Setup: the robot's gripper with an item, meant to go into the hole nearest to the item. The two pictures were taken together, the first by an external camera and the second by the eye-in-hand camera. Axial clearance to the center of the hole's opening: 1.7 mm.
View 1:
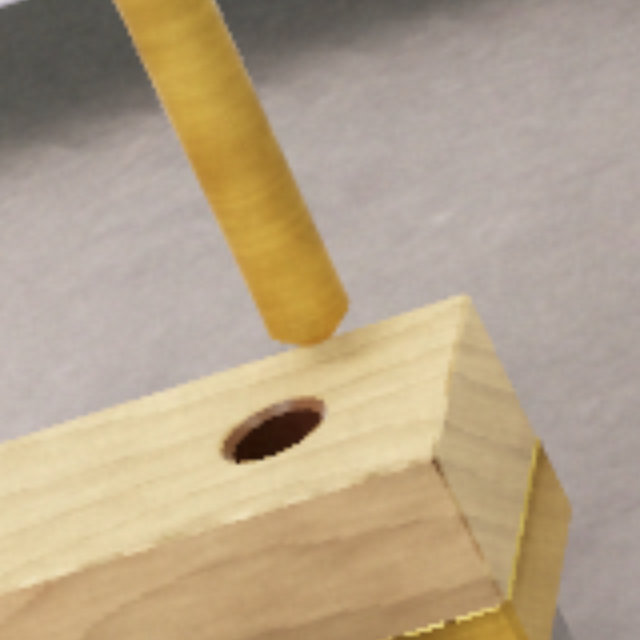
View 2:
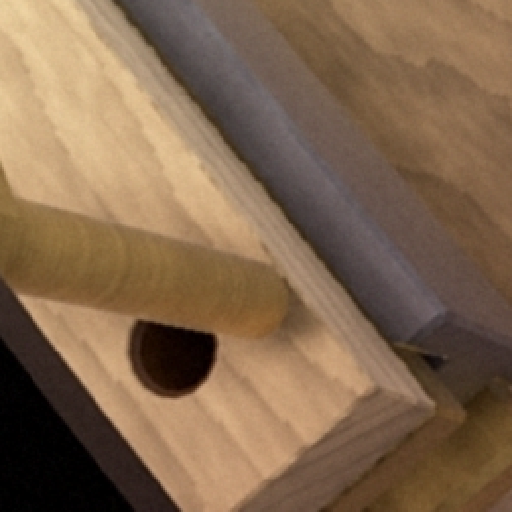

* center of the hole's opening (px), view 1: (272, 428)
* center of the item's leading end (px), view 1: (316, 333)
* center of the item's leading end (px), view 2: (259, 301)
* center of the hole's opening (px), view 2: (171, 347)
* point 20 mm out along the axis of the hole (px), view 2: (37, 305)
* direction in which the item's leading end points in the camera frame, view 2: [0.61, 0.24, 0.75]
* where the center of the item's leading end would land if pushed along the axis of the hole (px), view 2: (269, 305)
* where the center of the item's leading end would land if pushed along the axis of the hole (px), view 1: (326, 354)

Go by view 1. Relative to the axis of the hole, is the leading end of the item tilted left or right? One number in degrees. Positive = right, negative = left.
-1

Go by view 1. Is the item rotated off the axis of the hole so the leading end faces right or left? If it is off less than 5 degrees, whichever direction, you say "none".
none

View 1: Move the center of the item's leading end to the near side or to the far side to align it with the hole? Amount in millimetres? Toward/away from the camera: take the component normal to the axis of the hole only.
7 mm to the near side
